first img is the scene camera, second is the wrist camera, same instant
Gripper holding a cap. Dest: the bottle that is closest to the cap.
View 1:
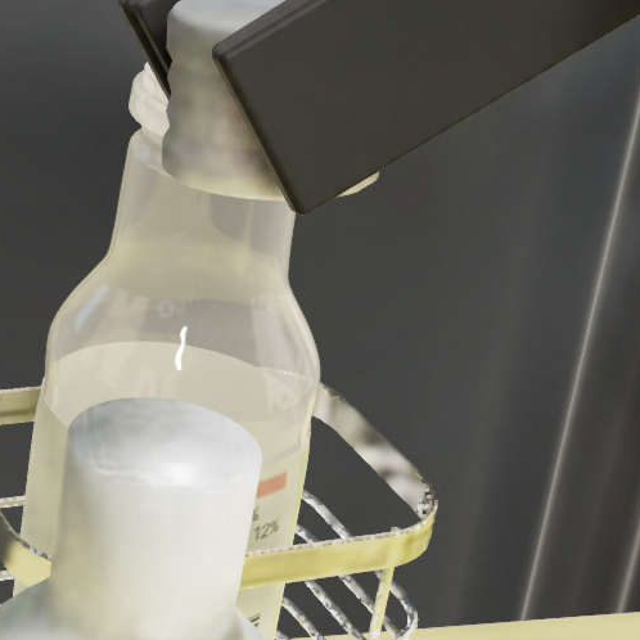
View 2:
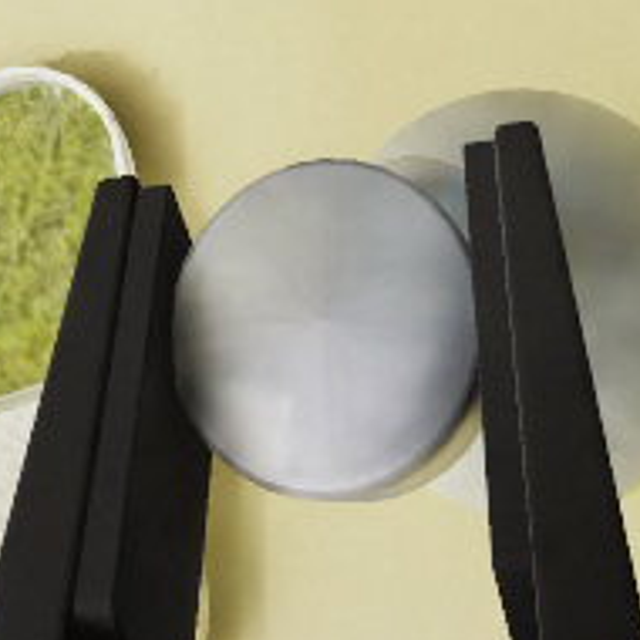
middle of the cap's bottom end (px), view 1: (269,176)
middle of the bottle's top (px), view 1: (164,445)
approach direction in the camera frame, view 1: [-0.12, 0.88, 0.46]
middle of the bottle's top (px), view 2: (409,265)
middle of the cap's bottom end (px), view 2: (363,344)
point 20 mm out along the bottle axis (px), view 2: (357,252)
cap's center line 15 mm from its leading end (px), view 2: (337,329)
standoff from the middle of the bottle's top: 37.8 mm
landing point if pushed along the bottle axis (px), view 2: (462,353)
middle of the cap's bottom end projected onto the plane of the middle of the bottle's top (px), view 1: (227,422)
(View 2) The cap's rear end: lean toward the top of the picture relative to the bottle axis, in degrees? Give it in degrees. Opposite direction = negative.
5.0
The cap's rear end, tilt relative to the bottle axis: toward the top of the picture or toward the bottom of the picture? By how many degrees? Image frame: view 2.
up, 5.0°
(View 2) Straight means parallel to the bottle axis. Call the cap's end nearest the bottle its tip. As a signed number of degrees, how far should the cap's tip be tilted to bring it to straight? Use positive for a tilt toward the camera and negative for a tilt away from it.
+9.0°
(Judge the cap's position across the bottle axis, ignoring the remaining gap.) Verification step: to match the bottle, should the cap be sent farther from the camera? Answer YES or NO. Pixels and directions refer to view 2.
YES
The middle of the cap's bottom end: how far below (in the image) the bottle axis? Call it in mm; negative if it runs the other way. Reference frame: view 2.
9.1
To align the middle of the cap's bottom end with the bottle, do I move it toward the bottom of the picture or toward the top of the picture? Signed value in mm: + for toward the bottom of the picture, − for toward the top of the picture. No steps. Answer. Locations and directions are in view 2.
-9.1
